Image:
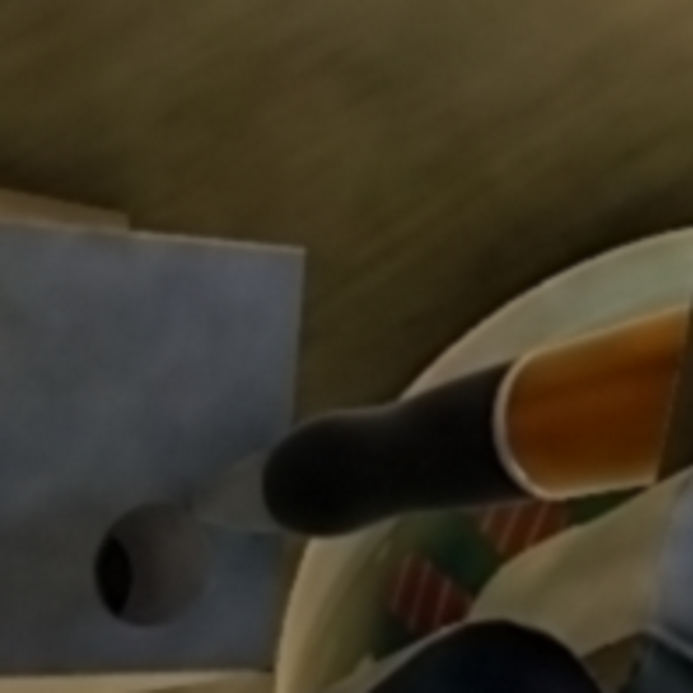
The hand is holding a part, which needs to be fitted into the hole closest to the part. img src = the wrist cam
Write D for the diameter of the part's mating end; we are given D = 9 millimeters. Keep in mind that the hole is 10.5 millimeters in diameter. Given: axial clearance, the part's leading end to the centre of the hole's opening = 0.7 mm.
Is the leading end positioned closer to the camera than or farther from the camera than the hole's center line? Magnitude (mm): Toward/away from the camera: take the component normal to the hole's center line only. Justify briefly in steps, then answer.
Leading end at (204, 505), hole at (154, 563)
Gap along the axis ≈ 0.7 mm
Pushed straight in, it lands at (201, 505)
Its miss has a component of 55.5 px farther from the camera
Scale that way ≈ 11.22 px/mm
Offset = 55.5 / 11.22 = 4.9 mm
Final answer: 4.9 mm farther
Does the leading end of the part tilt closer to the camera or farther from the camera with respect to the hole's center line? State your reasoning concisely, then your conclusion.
Leading end at (204, 505)
50 mm back along its center line: (536, 426)
If it were straight, that would be at (488, 424)
The difference has a component of 49.0 px farther from the camera
At about 11.67 px/mm, that's 49.0 / 11.67 = 4.2 mm
Its back end leans asin(4.2 / 50) = 5° that way, so its leading end points closer to the camera
Final answer: Closer
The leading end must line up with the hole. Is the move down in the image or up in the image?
Down
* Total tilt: 5 degrees
